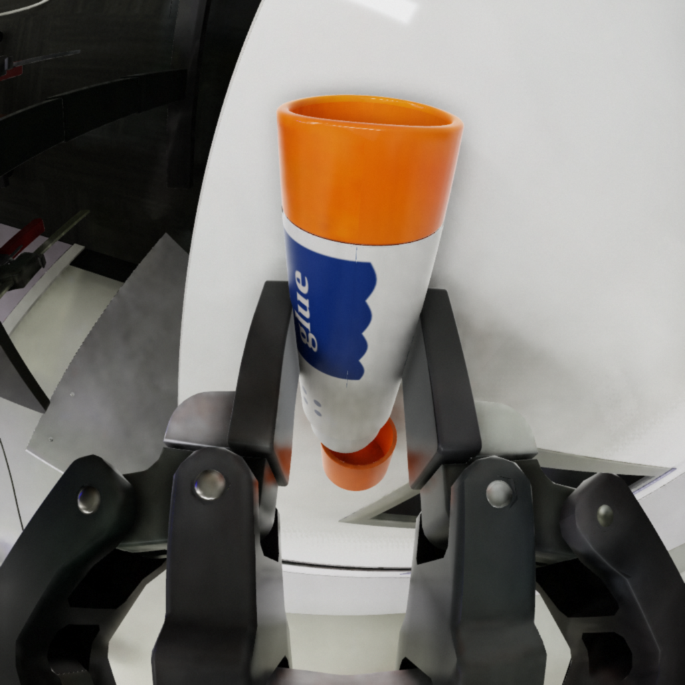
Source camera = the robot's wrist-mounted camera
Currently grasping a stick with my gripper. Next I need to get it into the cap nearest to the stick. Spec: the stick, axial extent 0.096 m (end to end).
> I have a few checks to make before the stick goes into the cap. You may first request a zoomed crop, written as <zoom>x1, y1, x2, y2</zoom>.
<zoom>110, 200, 520, 610</zoom>
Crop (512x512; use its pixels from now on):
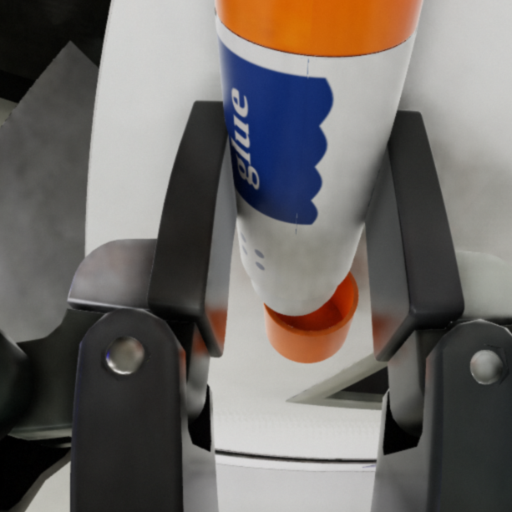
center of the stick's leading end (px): (294, 280)
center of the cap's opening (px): (310, 291)
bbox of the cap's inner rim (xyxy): [267, 256, 353, 331]
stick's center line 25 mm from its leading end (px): (298, 230)
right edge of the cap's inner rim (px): (354, 294)
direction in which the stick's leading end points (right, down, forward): [-0.03, 0.65, 0.76]
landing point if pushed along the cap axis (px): (293, 288)
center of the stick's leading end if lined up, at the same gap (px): (311, 283)
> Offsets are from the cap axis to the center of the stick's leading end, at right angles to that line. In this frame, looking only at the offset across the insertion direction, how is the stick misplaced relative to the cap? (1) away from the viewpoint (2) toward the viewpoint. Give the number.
1
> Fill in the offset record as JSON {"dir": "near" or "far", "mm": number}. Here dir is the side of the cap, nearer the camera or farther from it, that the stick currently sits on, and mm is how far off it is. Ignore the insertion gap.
{"dir": "far", "mm": 0.6}
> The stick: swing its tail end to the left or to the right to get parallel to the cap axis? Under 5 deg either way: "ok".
ok
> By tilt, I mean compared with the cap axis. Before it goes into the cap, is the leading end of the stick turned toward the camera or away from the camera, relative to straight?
away
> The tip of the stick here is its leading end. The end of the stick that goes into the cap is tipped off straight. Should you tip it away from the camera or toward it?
toward
